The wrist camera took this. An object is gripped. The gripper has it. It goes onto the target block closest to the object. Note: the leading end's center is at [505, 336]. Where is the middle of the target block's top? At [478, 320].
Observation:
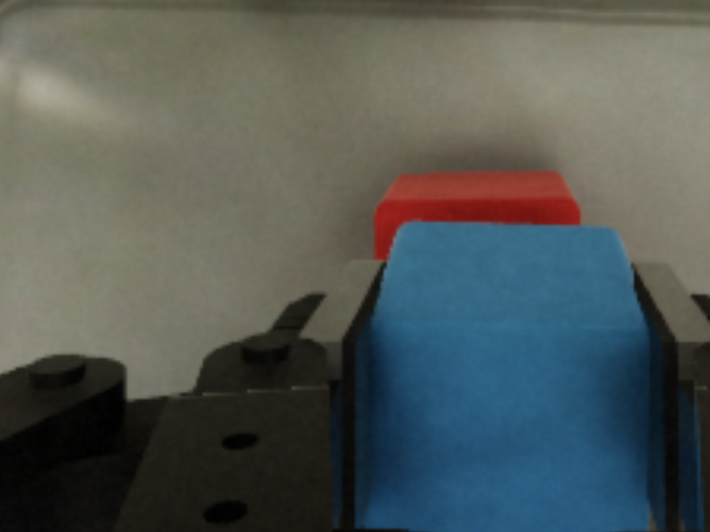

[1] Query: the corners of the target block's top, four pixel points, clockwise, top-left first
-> [375, 205], [579, 203], [583, 437], [376, 440]

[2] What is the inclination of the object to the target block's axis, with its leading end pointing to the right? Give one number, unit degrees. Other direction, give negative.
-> 1

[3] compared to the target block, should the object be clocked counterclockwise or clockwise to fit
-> counterclockwise

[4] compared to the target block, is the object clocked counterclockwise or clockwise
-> clockwise

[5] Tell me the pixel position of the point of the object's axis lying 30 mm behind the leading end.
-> [507, 459]

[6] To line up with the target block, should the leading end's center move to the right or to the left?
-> left

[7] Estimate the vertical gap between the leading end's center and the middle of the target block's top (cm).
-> 1.34 cm

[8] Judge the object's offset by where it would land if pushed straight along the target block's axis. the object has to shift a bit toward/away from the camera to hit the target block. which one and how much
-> away, 1.6 mm

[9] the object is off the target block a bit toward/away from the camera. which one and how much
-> toward, 1.6 mm

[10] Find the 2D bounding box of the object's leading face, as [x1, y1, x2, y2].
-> [395, 217, 619, 453]

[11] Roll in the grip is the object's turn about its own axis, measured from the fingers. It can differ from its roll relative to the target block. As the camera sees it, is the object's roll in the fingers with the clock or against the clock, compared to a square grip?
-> with the clock

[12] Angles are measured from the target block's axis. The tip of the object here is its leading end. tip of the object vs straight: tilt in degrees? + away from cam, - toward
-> -10°

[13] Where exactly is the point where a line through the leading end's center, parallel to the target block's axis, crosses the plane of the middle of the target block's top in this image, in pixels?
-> [504, 310]
